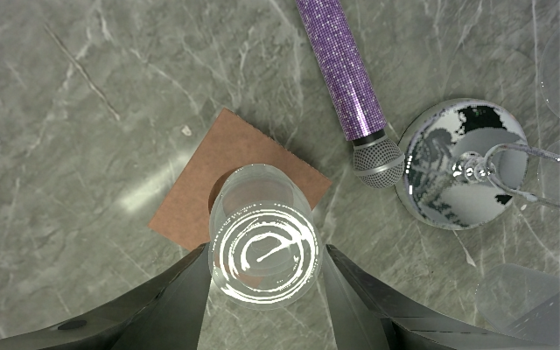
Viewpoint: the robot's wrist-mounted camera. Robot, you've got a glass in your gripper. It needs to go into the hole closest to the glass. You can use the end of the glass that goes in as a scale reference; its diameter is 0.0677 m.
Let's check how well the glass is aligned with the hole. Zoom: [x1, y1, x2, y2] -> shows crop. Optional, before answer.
[170, 130, 340, 300]
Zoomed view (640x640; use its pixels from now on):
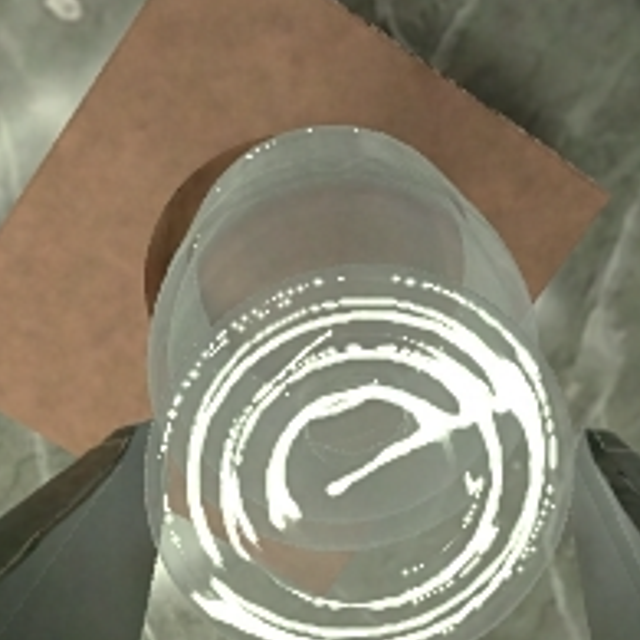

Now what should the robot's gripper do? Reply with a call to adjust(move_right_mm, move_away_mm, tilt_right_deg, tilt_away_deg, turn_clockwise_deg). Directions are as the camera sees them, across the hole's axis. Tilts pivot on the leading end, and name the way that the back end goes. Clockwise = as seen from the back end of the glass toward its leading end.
adjust(-8.1, 4.8, -2, 2, 0)

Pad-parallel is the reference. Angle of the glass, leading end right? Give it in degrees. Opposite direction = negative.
-5

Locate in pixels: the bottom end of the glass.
(332, 267)

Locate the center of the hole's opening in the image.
(297, 284)

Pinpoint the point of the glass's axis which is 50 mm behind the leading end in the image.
(342, 330)

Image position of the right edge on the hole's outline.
(447, 291)

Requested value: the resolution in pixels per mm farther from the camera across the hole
4.1

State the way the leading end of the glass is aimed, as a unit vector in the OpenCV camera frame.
[-0.11, -0.14, 0.98]

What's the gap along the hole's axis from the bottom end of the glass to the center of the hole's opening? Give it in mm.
Can't tell exactly from this far: roughly 0 to 16 mm. A closer look would help.

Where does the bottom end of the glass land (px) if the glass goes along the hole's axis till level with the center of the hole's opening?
(332, 266)

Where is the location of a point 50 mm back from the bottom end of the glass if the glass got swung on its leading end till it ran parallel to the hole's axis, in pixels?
(332, 340)
